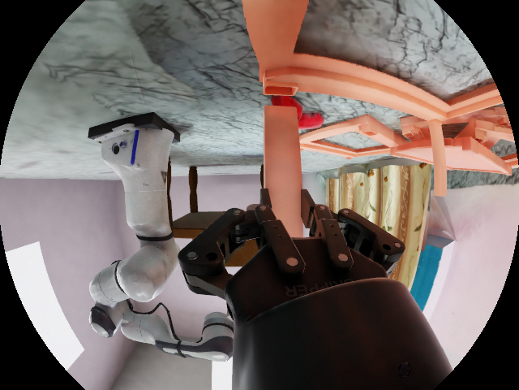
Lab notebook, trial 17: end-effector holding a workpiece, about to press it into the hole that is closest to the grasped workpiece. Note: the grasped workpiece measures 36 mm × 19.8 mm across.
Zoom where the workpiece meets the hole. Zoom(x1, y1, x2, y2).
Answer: zoom(150, 50, 320, 220)
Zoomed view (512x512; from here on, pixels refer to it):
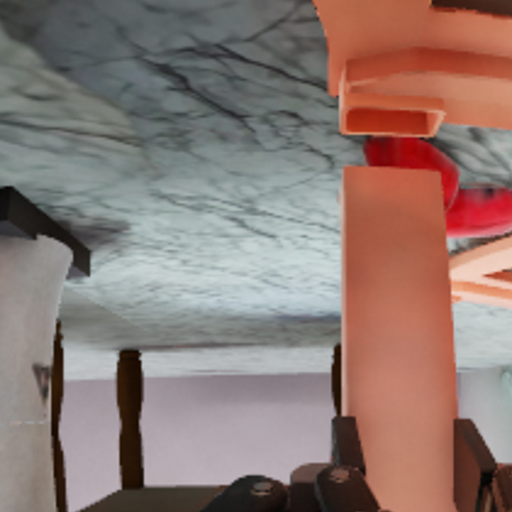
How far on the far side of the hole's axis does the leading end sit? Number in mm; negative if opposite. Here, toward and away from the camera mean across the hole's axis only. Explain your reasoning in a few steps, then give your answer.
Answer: Leading end at (389, 182), hole at (391, 121)
Gap along the axis ≈ 31.0 mm
Pushed straight in, it lands at (385, 113)
Its miss has a component of 8.9 px closer to the camera
Scale that way ≈ 1.22 px/mm
Offset = 8.9 / 1.22 = 7.3 mm
Answer: -7.3
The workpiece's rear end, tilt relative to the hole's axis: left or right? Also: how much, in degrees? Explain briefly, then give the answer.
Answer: Leading end at (389, 182)
50 mm back along its center line: (395, 304)
If it were straight, that would be at (394, 311)
The difference has a component of 1.1 px right
At about 2.86 px/mm, that's 1.1 / 2.86 = 0.4 mm
Its rear end leans asin(0.4 / 50) = 0° that way
Answer: 0 degrees
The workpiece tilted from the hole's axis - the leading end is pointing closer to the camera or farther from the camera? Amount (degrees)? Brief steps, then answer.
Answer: If it were straight, the workpiece would be seen about 66° from end-on
It's seen about 57° from end-on
Its rear end leans 66 - 57 = 9° closer to the camera, so its leading end points farther from the camera
Answer: farther, 9 degrees
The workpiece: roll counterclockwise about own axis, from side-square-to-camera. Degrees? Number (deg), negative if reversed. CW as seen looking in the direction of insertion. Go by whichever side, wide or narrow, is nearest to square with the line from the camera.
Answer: -10
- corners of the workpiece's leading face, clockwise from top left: (342, 165), (441, 171), (430, 198), (339, 193)
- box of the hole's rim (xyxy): [345, 108, 438, 134]
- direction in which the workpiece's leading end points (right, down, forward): [0.00, -0.99, 0.12]
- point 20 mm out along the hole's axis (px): (393, 164)
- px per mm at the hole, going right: 2.5
